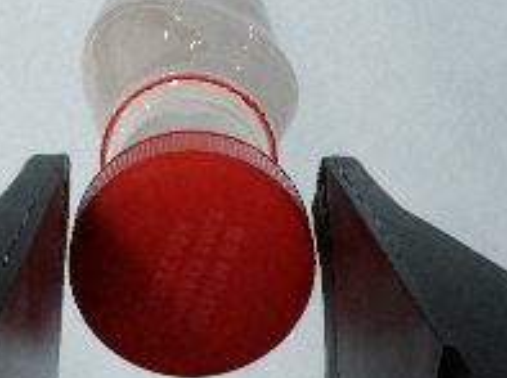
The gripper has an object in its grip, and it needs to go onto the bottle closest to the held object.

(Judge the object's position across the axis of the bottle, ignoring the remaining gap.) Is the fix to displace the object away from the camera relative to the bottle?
Yes
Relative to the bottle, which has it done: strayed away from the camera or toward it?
toward
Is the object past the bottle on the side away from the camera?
No
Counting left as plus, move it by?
1.3 mm
